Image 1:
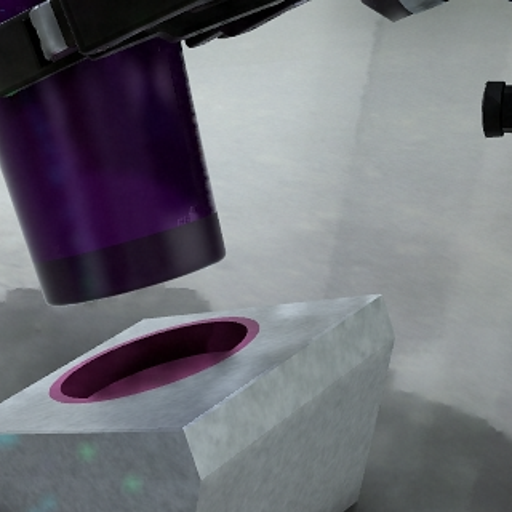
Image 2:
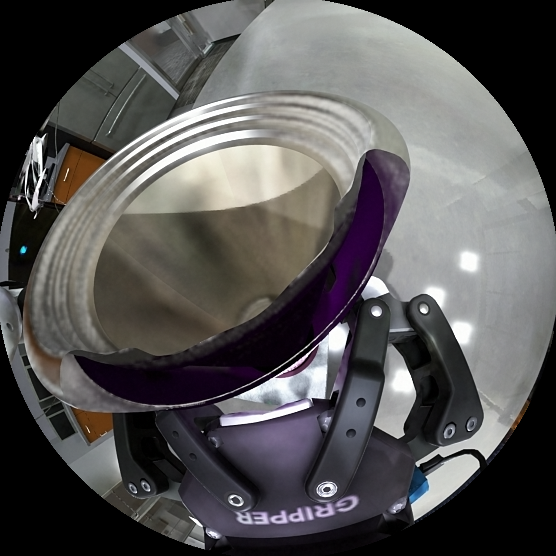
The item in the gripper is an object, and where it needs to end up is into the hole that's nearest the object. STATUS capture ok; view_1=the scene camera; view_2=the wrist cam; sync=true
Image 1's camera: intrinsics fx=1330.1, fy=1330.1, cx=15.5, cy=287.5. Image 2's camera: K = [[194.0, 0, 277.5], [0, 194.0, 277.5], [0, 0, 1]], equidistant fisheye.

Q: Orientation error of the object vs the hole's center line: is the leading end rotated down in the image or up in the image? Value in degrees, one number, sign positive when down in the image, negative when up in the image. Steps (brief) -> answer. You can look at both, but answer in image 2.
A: Leading end at [274, 335]
50 mm back along its center line: [262, 318]
If it were straight, that would be at [254, 320]
The difference has a component of 1.4 px up in the image
At about 1.53 px/mm, that's 1.4 / 1.53 = 0.9 mm
Its rear end leans asin(0.9 / 50) = 1° that way, so its leading end points down in the image
So: 1

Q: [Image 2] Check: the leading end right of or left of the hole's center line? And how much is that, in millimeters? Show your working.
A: Leading end at [274, 335], hole at [279, 338]
Gap along the axis ≈ 28.4 mm
Pushed straight in, it lands at [282, 340]
Its miss has a component of 2.6 px right
Scale that way ≈ 0.97 px/mm
Offset = 2.6 / 0.97 = 2.7 mm
So: 2.7 mm right
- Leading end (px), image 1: [136, 282]
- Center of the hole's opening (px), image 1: [152, 358]
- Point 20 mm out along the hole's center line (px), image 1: [135, 307]
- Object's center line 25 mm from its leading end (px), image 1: [118, 215]
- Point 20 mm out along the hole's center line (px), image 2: [274, 335]
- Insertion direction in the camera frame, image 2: [0.24, 0.45, 0.86]
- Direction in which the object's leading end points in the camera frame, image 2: [0.13, 0.48, 0.87]
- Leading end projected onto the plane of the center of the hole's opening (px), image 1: [161, 355]
